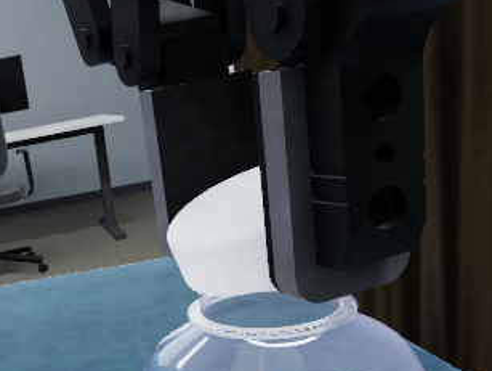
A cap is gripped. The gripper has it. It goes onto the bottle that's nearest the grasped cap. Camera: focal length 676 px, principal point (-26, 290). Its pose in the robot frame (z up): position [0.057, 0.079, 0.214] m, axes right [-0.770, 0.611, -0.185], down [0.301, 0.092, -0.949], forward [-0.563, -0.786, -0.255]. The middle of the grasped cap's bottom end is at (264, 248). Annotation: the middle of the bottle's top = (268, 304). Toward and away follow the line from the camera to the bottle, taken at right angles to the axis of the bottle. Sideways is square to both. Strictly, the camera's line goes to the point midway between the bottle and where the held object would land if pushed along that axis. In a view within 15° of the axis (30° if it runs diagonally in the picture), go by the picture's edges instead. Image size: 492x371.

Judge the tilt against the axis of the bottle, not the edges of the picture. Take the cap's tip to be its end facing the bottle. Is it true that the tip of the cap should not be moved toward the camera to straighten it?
No
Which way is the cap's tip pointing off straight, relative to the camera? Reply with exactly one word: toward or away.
away
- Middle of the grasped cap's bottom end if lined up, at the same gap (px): (263, 248)
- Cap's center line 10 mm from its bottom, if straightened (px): (260, 197)
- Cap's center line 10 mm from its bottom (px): (244, 204)
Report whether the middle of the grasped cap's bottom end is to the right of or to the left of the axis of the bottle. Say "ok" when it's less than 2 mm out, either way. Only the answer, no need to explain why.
ok
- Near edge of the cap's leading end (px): (273, 287)
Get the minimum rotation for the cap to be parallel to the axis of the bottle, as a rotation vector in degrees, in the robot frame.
[-9, -19, 0]
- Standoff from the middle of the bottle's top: 11.5 mm
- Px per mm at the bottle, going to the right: 5.5
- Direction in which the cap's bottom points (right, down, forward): [0.51, 0.81, 0.30]
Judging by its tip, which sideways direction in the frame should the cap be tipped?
Left
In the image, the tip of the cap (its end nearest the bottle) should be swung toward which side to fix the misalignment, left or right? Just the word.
left
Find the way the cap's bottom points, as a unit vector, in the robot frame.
[-0.32, 0.15, -0.94]
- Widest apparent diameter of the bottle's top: 171 px
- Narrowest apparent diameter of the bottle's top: 51 px
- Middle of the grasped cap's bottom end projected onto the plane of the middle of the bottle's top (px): (269, 305)
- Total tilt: 21 degrees
